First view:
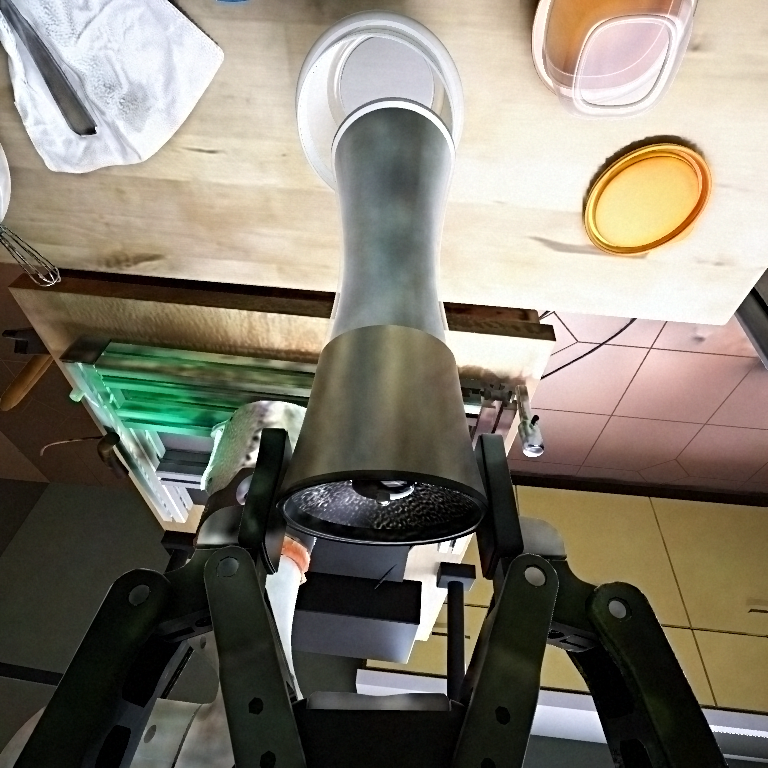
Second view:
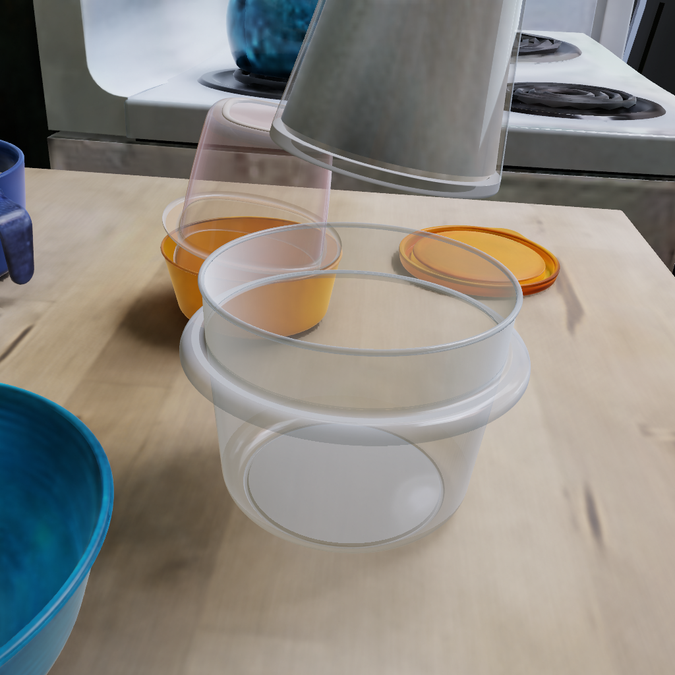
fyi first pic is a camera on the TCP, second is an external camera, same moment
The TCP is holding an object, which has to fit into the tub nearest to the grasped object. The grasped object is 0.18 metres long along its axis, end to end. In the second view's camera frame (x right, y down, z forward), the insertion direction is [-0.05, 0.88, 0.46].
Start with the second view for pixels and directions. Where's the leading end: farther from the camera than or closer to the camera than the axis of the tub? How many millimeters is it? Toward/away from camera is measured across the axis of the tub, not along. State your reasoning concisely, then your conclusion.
The second view: leading end at (383, 161), tub at (360, 276)
The first view: leading end at (393, 161), tub at (374, 131)
Let g be the gap along the axis, d the offset away from the second view's camera, and s the offset to the right in the second view
s ≈ 4.0 mm
In the second view it looks 30.7 mm out along the axis: 0.92 g + 0.39 d = 30.7
In the first view it looks 13.1 mm across the axis (right is positive): 0.96 d + 0.29 s = 13.1
Solving: g = 28.1 mm, d = 12.4 mm
Answer: Farther, 12.4 mm
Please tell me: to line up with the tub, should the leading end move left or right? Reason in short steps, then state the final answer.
Leading end at (383, 161), tub at (360, 276)
Gap along the axis ≈ 28.1 mm
Pushed straight in, it lands at (375, 259)
Its miss has a component of 14.4 px right
Scale that way ≈ 3.64 px/mm
Offset = 14.4 / 3.64 = 4.0 mm
Answer: Left
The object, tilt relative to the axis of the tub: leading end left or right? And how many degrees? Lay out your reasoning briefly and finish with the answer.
Leading end at (383, 161)
30 mm back along its center line: (413, 44)
If it were straight, that would be at (393, 42)
The difference has a component of 20.3 px right
At about 4.01 px/mm, that's 20.3 / 4.01 = 5.1 mm
Its back end leans asin(5.1 / 30) = 10° that way, so its leading end points left
Answer: Left, 10°
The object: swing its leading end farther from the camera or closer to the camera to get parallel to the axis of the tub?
Farther
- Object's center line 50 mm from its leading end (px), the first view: (391, 226)
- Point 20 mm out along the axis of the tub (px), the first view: (370, 145)
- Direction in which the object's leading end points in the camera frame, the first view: [0.03, -0.84, 0.55]
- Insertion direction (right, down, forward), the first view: [0.10, -0.73, 0.68]
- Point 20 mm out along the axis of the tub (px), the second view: (365, 204)
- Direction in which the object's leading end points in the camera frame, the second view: [-0.22, 0.89, 0.39]
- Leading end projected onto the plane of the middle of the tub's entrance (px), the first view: (397, 140)
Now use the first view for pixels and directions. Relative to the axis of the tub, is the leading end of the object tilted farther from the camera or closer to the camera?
Closer
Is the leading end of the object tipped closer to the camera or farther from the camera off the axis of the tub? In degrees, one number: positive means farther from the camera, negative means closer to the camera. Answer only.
-8
